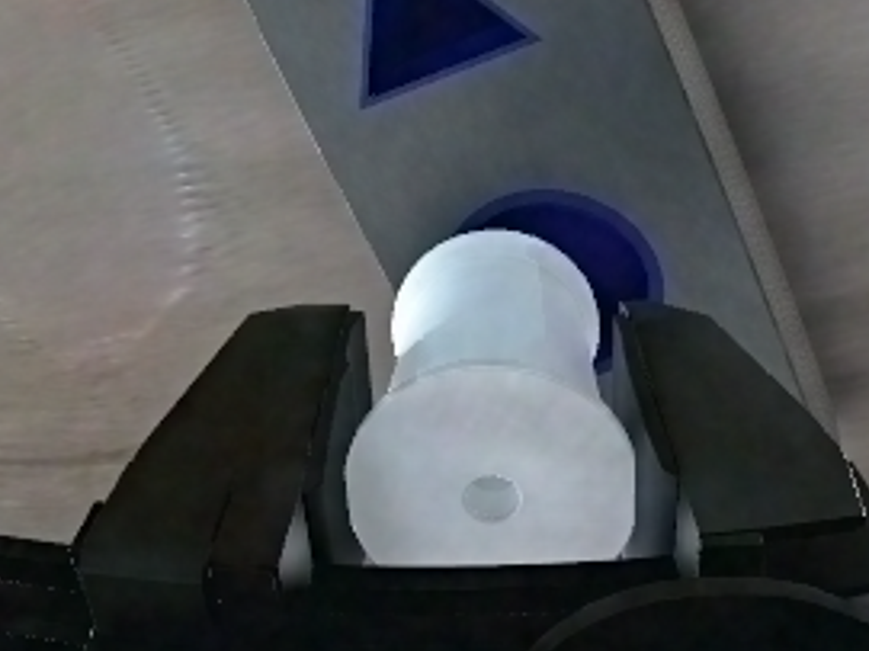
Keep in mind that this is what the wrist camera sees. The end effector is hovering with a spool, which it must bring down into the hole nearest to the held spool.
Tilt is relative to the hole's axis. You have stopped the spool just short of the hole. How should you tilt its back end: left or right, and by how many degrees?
Left, 7°

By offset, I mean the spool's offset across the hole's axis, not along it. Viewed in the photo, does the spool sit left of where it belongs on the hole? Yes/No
Yes

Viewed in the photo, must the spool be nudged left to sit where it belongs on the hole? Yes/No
No

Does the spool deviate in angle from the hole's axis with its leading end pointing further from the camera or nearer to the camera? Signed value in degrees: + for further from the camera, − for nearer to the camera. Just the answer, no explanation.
+14

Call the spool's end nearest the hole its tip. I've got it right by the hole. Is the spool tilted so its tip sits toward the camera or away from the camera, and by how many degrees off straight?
Tip away from the camera, 14°

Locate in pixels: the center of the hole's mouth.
(551, 290)

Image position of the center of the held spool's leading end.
(495, 326)

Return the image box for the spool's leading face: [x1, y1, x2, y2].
[393, 229, 597, 417]

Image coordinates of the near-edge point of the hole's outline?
(576, 207)

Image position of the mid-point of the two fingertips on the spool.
(490, 380)

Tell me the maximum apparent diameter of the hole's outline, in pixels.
195 px

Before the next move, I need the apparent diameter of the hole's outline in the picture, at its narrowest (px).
164 px

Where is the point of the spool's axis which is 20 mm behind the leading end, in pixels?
(494, 382)

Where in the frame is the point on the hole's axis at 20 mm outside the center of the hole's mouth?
(532, 363)

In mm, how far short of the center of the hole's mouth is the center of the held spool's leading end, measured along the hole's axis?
11.9 mm

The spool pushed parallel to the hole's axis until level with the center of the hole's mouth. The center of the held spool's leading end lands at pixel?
(509, 286)

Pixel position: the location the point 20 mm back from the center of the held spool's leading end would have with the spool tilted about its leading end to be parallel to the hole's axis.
(468, 408)

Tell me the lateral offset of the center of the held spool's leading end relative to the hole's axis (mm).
6.6 mm
